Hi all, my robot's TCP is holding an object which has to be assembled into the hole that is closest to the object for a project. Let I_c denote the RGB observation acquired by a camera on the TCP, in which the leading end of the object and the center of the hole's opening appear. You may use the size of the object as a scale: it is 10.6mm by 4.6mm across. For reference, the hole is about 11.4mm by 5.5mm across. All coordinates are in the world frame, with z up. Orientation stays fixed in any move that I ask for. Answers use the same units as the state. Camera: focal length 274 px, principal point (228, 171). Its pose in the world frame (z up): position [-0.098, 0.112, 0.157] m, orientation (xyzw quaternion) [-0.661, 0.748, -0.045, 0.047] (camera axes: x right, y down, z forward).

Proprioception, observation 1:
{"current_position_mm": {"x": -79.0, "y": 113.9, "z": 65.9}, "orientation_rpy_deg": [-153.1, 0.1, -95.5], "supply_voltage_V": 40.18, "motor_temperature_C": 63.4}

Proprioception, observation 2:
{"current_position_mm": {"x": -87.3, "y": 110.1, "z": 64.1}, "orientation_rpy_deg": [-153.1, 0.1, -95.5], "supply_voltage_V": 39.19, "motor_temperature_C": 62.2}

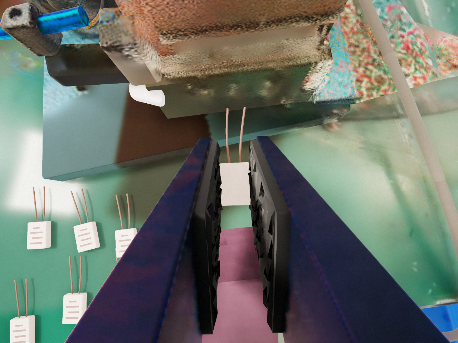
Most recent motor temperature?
62.2 C
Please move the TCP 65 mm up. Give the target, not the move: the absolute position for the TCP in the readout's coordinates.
{"x": -87.3, "y": 110.1, "z": 129.1}
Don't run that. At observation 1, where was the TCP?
{"x": -79.0, "y": 113.9, "z": 65.9}
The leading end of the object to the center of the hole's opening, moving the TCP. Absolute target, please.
{"x": -99.9, "y": 120.3, "z": 56.0}
